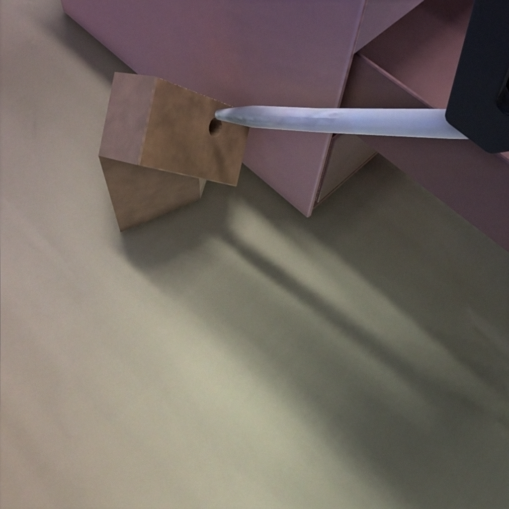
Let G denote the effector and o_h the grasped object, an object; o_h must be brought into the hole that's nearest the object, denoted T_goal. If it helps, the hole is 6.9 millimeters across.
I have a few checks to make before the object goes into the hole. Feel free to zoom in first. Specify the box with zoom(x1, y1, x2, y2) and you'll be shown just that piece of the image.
zoom(140, 30, 310, 200)
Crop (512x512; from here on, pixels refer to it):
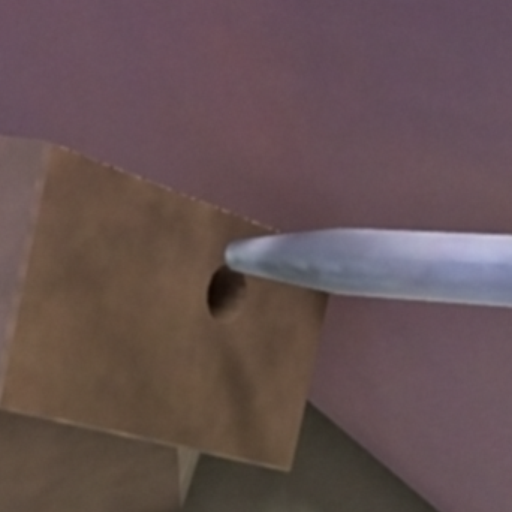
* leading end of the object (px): [235, 255]
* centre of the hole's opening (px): [226, 293]
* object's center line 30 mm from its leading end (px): [452, 263]
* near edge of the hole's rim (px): [206, 290]
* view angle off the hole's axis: 48°
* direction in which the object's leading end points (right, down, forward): [-0.75, -0.17, 0.64]
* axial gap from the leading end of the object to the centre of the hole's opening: 7 mm
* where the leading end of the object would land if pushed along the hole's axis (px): [191, 249]
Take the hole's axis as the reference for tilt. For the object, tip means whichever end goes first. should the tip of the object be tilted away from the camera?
no
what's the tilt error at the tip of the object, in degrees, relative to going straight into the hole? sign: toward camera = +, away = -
-4°
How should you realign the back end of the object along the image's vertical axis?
Tilt it down
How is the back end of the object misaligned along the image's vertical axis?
Tilted up
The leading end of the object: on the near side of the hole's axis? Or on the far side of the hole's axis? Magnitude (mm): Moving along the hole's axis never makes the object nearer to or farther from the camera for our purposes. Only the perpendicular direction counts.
near side, 7 mm
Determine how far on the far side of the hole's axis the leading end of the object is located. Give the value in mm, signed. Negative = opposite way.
-7
